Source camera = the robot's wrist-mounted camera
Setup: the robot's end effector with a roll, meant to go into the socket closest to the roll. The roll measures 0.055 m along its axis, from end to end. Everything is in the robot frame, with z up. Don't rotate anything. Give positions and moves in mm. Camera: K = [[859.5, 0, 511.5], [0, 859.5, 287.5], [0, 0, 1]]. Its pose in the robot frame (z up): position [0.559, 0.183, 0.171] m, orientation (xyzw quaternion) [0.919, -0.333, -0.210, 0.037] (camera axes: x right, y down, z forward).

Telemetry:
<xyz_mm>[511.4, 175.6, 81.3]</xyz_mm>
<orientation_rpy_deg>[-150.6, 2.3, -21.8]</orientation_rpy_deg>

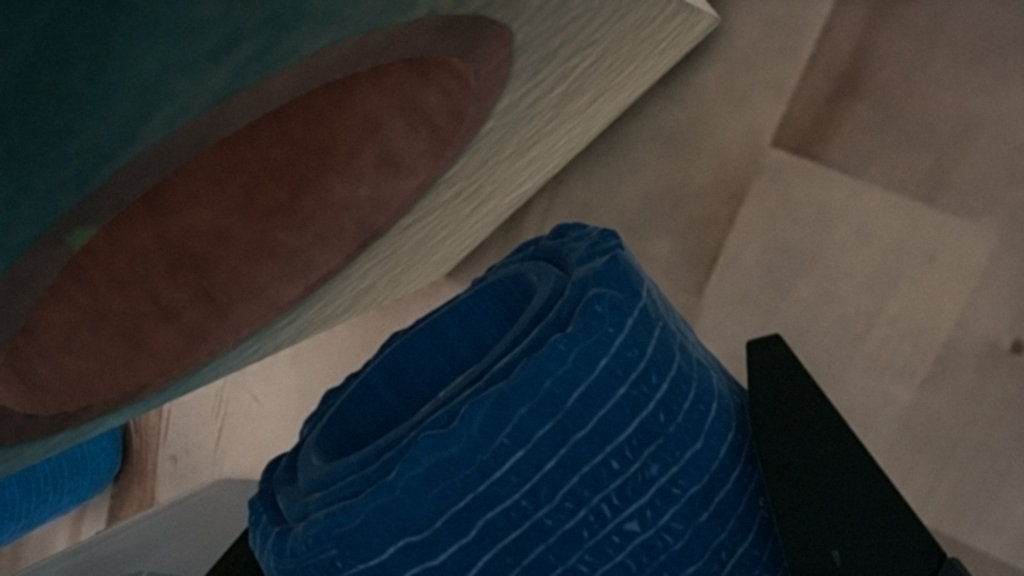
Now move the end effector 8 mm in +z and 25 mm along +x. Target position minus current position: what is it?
[25.0, 0.0, 8.0]

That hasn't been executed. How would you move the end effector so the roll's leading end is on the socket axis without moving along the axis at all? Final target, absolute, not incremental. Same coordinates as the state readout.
[507.6, 175.6, 84.8]
